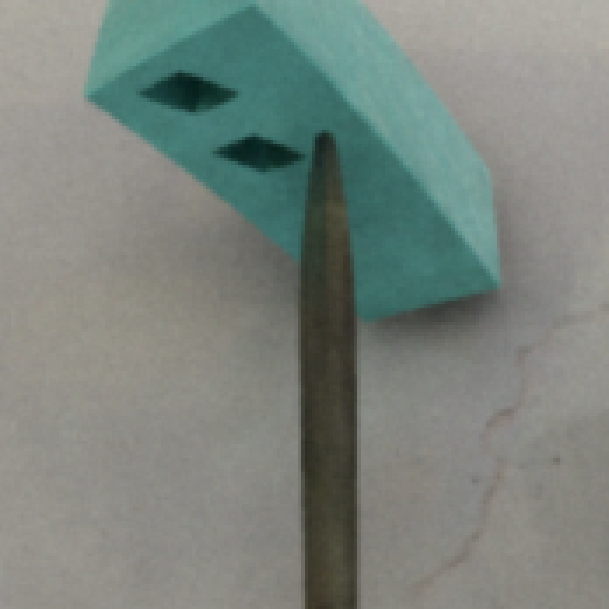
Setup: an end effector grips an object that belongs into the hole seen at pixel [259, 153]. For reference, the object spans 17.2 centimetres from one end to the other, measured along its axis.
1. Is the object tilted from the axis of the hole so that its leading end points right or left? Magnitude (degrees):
left, 1°
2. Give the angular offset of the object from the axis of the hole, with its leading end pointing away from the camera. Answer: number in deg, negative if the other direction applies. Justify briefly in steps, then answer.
Leading end at (324, 134)
50 mm back along its center line: (327, 383)
If it were straight, that would be at (320, 399)
The difference has a component of 15.3 px toward the camera
At about 3.97 px/mm, that's 15.3 / 3.97 = 3.9 mm
Its rear end leans asin(3.9 / 50) = 4° that way, so its leading end points away from the camera
=> +4
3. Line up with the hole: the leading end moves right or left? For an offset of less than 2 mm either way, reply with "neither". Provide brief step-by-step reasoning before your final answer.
Leading end at (324, 134), hole at (259, 153)
Gap along the axis ≈ 2.7 mm
Pushed straight in, it lands at (325, 123)
Its miss has a component of 63.8 px right
Scale that way ≈ 6.77 px/mm
Offset = 63.8 / 6.77 = 9.4 mm
=> left
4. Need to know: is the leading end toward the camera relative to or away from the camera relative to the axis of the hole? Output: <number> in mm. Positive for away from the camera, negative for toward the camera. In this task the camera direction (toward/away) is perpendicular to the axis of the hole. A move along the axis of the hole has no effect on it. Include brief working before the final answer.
Leading end at (324, 134), hole at (259, 153)
Gap along the axis ≈ 2.7 mm
Pushed straight in, it lands at (325, 123)
Its miss has a component of 32.4 px toward the camera
Scale that way ≈ 4.27 px/mm
Offset = 32.4 / 4.27 = 7.6 mm
=> -7.6
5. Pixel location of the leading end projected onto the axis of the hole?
(258, 165)
